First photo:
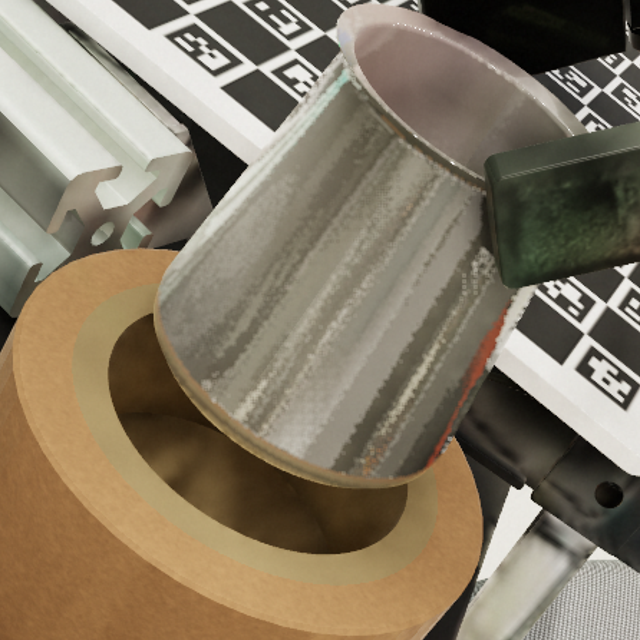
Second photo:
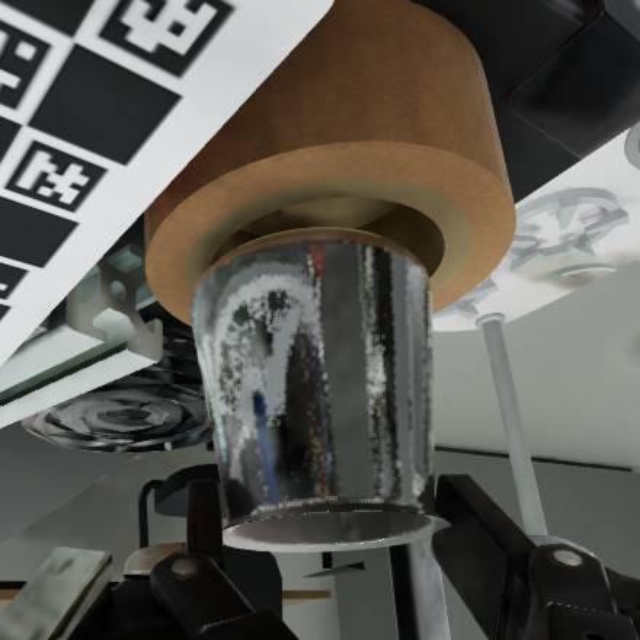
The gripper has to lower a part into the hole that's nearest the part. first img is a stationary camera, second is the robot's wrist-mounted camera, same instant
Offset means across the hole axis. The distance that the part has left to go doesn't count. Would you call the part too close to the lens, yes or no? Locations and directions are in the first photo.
No
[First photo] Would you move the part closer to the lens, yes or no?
Yes
